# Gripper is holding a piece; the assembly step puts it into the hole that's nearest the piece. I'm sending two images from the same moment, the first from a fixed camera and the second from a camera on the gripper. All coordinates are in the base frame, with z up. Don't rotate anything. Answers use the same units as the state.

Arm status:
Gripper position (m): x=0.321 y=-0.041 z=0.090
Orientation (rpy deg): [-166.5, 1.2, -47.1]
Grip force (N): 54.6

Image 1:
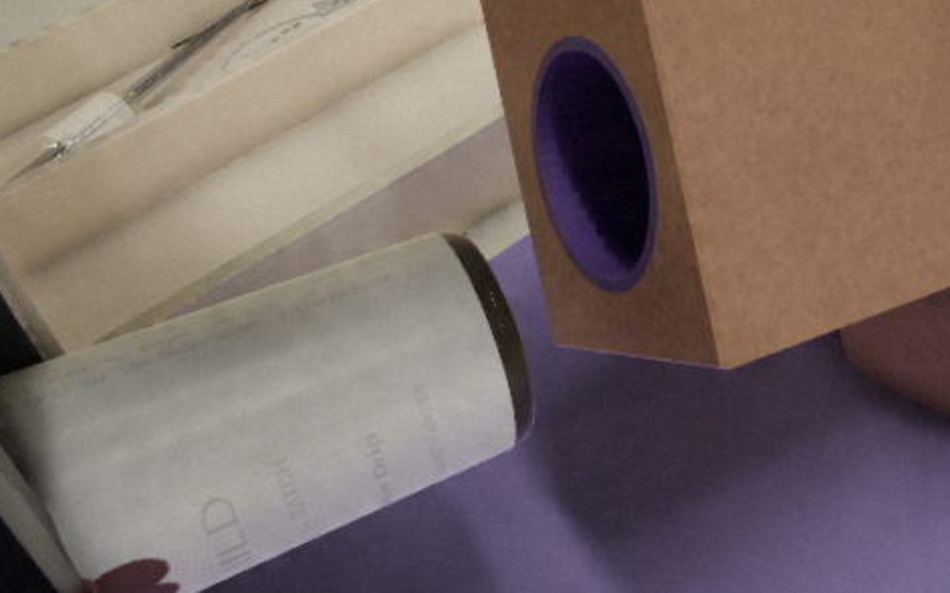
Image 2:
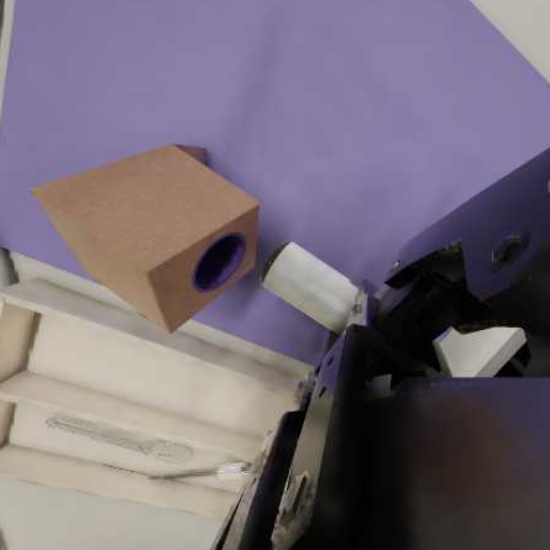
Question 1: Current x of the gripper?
0.321
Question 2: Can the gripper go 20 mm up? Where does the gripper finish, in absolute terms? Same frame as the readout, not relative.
x=0.321 y=-0.041 z=0.110
